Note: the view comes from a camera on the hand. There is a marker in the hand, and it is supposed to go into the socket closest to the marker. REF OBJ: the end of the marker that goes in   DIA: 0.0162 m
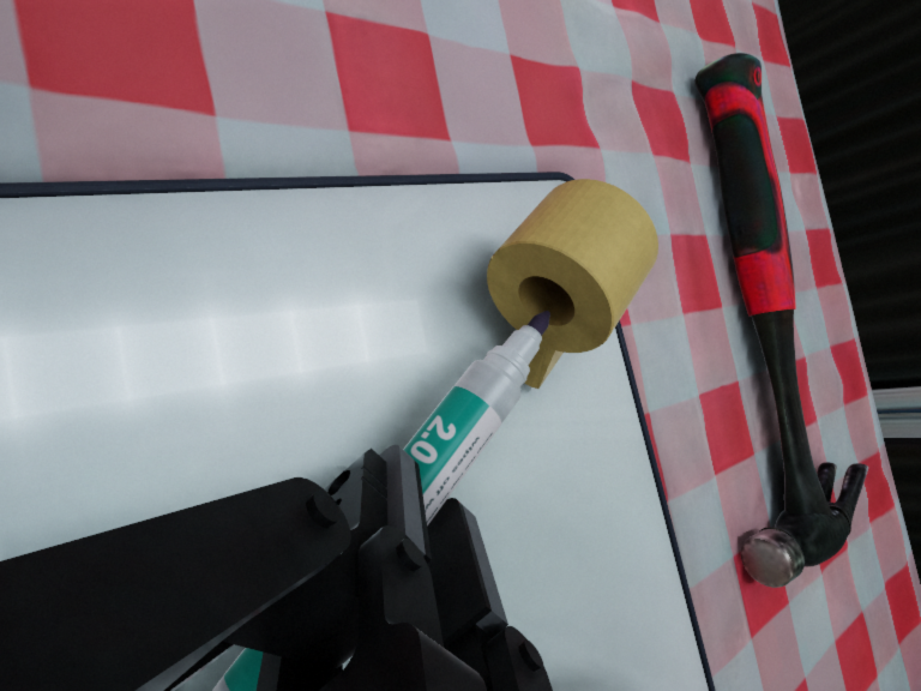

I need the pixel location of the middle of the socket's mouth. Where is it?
(545, 301)
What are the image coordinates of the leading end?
(548, 312)
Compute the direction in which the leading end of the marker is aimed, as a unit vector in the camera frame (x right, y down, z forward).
[0.59, -0.72, 0.36]
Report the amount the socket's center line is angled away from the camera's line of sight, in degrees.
50 deg
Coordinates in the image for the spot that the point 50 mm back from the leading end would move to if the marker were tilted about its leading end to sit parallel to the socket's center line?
(452, 441)
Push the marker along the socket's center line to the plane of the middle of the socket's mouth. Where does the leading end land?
(552, 306)
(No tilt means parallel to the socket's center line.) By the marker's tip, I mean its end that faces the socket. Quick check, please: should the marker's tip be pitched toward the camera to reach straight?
No
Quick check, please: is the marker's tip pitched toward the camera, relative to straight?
Yes
